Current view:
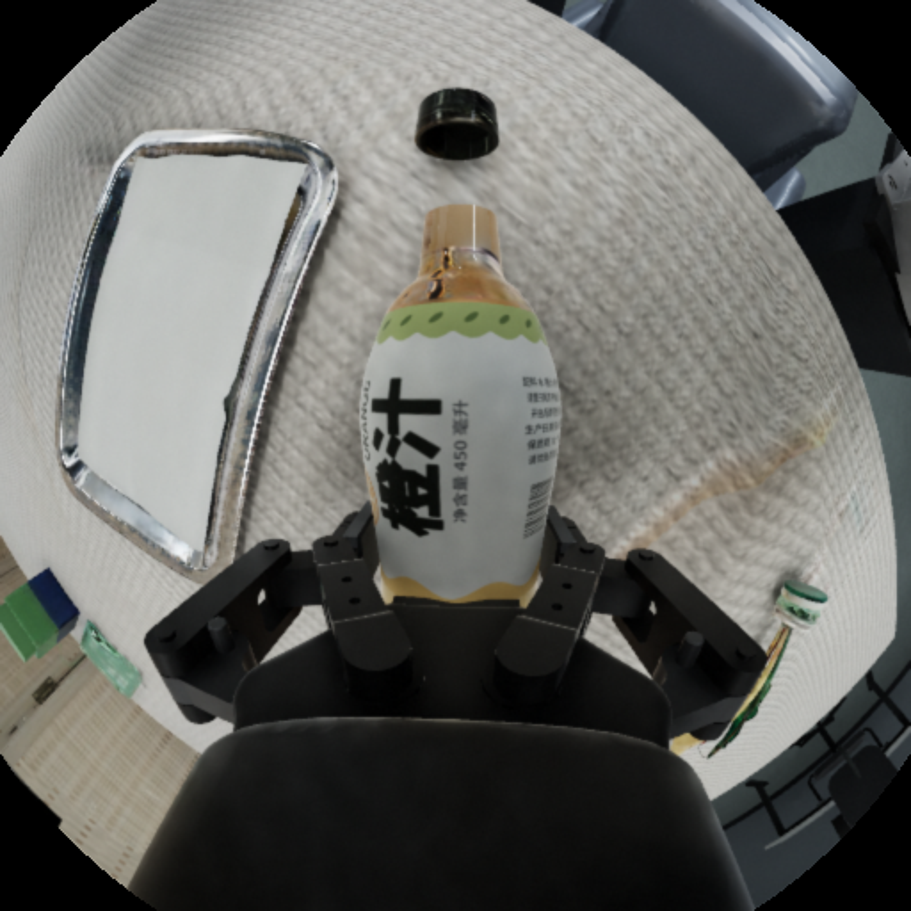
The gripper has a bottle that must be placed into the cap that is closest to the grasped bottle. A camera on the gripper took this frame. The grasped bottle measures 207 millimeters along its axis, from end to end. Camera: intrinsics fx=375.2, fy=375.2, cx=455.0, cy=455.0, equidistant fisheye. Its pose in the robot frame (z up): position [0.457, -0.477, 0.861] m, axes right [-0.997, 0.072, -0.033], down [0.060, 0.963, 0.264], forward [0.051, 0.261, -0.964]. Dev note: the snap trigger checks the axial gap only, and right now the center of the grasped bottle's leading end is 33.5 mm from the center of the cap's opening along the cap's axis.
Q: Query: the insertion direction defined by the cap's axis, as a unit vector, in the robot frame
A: [-0.09, -1.00, 0.00]
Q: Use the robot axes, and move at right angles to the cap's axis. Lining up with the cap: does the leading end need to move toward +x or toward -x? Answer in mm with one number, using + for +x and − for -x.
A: 1.7
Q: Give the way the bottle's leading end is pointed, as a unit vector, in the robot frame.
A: [-0.07, -0.99, -0.07]
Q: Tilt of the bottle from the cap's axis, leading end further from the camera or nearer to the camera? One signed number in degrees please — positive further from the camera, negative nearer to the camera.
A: 4
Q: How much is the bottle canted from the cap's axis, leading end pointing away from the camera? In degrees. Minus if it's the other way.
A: 4
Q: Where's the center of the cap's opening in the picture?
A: (456, 142)
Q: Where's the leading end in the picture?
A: (460, 219)
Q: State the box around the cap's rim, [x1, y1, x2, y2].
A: [418, 123, 494, 159]
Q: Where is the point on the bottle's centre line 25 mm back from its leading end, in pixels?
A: (460, 282)
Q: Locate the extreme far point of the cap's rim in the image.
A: (456, 159)
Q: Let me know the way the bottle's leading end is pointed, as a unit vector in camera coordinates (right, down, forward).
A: [0.00, -0.98, -0.19]
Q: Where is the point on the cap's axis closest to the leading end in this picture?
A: (455, 217)
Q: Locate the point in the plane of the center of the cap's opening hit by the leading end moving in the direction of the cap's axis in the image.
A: (461, 145)
